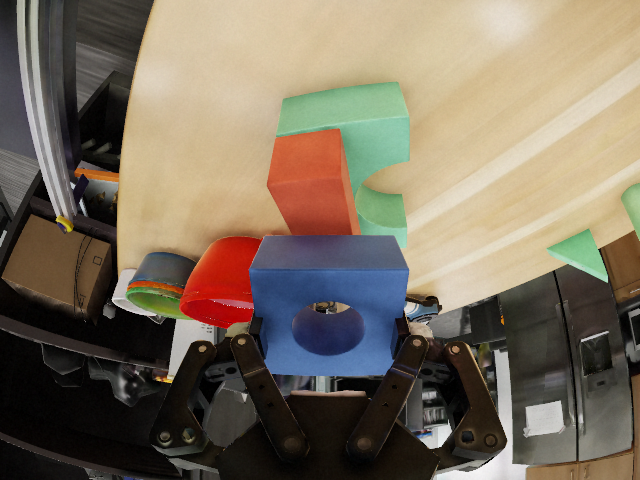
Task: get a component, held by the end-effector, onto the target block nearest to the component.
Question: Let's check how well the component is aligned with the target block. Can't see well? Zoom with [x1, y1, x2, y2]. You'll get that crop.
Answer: [140, 30, 490, 380]
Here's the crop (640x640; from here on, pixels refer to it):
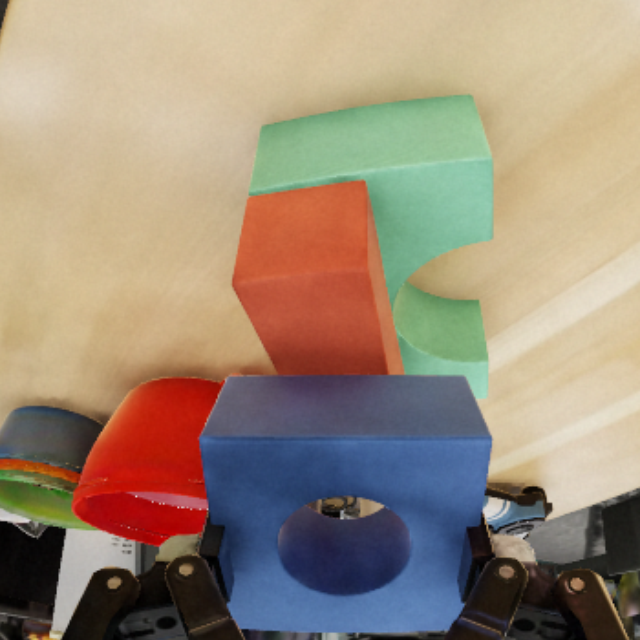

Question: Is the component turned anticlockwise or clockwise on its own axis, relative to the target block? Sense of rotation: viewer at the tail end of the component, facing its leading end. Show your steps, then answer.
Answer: Across its leading end, its midline runs from (236, 474) to (456, 473)
Matched to the target block, that would run from (240, 490) to (456, 457)
So it's rolled about 11° clockwise
Answer: Clockwise

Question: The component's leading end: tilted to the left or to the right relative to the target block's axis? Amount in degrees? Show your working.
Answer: Leading end at (346, 475)
30 mm back along its center line: (346, 532)
If it were straight, that would be at (345, 561)
The difference has a component of 0.1 px to the right
At about 3.25 px/mm, that's 0.1 / 3.25 = 0.0 mm
Its tail end leans asin(0.0 / 30) = 0° that way
Answer: 0 deg

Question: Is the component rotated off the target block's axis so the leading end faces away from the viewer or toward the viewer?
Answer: Away

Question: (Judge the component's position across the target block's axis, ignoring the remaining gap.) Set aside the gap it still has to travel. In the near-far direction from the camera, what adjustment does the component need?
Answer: Move it farther from the camera.

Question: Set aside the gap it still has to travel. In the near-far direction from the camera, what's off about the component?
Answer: It's too near the camera.

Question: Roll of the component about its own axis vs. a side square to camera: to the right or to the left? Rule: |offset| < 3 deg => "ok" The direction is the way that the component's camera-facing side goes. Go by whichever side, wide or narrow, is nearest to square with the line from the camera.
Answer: ok
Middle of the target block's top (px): (348, 410)
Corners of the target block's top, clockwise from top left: (226, 288), (366, 269), (415, 477), (339, 482)
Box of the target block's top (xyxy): [226, 269, 415, 482]
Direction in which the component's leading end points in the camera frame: [0.03, -0.43, 0.90]
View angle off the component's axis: 35 deg
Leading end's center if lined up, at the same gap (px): (348, 480)
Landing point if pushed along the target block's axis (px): (347, 403)
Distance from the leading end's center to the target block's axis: 5.4 mm
